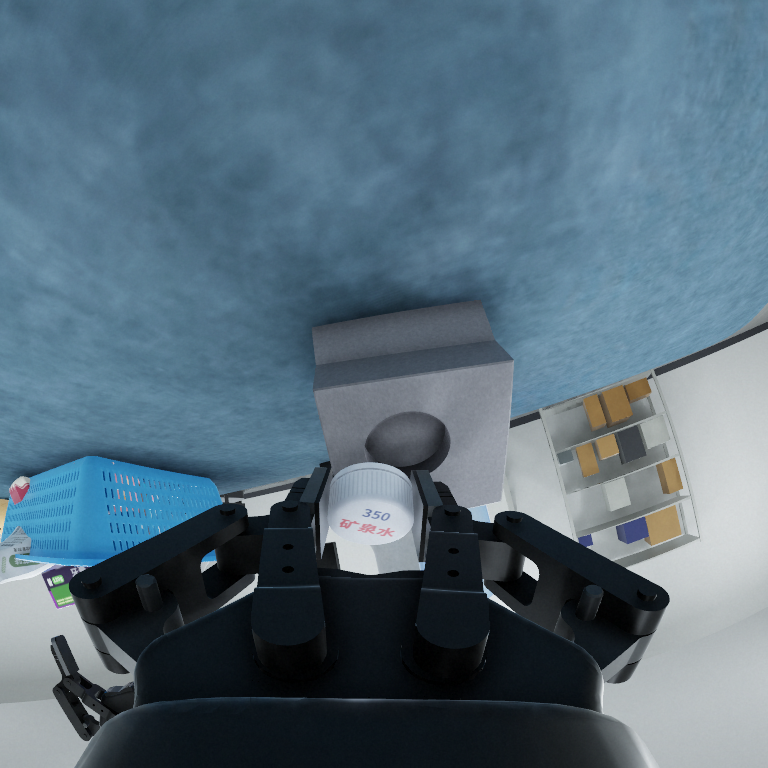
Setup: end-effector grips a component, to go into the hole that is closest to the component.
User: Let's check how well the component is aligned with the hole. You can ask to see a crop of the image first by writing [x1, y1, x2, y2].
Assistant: [220, 320, 490, 590]
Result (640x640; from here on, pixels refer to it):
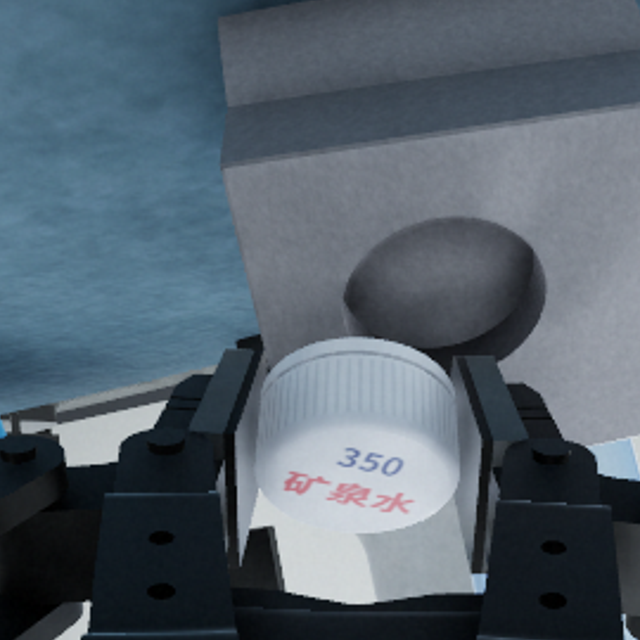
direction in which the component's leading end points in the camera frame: [-0.01, -0.56, 0.83]
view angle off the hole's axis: 39 deg
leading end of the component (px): (358, 403)
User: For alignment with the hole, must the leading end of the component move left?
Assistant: no
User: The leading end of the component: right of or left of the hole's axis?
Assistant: left
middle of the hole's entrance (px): (445, 304)
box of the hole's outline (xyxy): [342, 216, 546, 380]
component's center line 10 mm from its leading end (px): (357, 449)
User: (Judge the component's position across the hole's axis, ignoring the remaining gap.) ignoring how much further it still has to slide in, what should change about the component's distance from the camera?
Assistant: make it closer
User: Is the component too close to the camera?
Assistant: No.
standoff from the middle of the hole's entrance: 20.4 mm
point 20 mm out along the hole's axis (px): (463, 375)
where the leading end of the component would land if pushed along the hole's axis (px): (350, 328)
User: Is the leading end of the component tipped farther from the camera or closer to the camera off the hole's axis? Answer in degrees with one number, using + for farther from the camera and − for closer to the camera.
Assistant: -5
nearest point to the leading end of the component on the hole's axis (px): (464, 377)
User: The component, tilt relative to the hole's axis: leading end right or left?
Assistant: right
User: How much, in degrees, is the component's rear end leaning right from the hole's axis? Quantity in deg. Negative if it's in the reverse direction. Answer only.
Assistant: -6
